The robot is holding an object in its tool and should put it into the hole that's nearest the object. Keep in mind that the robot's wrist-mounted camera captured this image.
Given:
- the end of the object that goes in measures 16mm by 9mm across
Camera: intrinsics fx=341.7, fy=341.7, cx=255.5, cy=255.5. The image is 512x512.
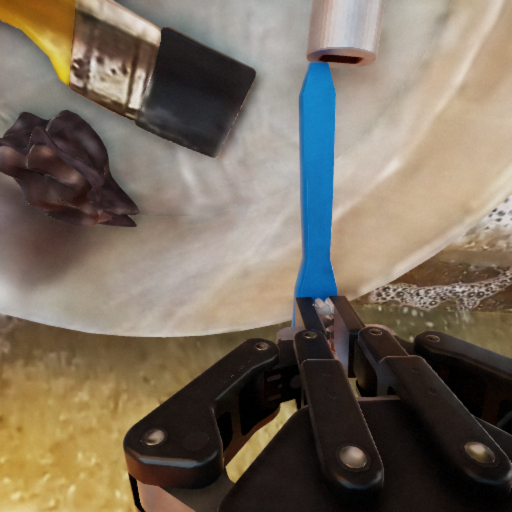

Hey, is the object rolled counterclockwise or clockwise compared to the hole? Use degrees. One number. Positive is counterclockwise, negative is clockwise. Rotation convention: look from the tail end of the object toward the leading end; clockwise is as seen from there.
-5
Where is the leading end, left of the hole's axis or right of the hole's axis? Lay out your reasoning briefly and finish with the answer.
Leading end at [317, 64], hole at [340, 59]
Gap along the axis ≈ 2.1 mm
Pushed straight in, it lands at [318, 58]
Its miss has a component of 22.5 px left
Scale that way ≈ 2.3 px/mm
Offset = 22.5 / 2.3 = 9.8 mm
So: Left
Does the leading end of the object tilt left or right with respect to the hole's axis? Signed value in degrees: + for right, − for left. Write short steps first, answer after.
Leading end at [317, 64]
50 mm back along its center line: [316, 179]
If it were straight, that would be at [304, 178]
The difference has a component of 11.9 px right
At about 2.1 px/mm, that's 11.9 / 2.1 = 5.7 mm
Its tail end leans asin(5.7 / 50) = 7° that way, so its leading end points left
So: -7
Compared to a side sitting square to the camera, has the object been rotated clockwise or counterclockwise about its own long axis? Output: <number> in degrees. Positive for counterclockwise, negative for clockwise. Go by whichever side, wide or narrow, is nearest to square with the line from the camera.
-16
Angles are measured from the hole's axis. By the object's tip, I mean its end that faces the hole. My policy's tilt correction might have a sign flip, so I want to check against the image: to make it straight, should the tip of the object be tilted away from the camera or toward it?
The tip should be tilted toward the camera.
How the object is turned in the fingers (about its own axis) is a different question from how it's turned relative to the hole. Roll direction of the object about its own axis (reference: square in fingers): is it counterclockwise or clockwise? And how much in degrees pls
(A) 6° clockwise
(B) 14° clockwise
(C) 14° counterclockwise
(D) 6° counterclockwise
A
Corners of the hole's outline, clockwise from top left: [323, 54], [364, 57], [356, 64], [318, 60]
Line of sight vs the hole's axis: 76°
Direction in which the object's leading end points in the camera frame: [-0.03, -0.98, -0.21]
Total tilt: 7°
